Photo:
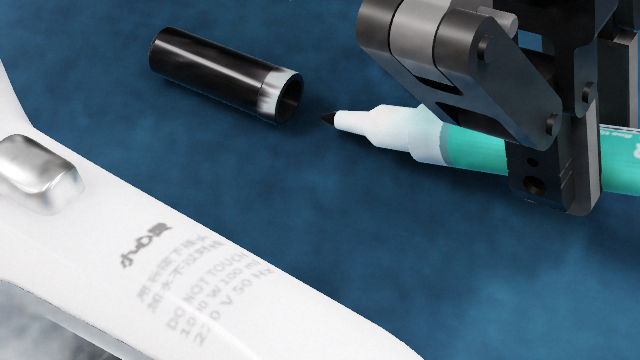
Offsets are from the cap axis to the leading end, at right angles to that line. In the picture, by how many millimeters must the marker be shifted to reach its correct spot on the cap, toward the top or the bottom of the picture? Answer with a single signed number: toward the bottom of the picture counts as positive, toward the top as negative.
-1 mm
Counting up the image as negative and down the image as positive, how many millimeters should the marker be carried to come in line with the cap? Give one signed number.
-1 mm
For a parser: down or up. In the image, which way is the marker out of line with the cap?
down
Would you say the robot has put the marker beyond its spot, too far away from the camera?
Yes
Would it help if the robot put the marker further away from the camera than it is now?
No
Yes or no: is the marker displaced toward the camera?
No
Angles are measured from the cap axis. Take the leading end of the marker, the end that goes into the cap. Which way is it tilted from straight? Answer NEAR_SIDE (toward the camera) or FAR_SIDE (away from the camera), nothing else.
FAR_SIDE
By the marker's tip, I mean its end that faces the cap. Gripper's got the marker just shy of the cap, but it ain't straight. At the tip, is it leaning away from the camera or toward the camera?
Away
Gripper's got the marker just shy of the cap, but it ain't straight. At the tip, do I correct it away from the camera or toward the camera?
Toward
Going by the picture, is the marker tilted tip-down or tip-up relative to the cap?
tip-down
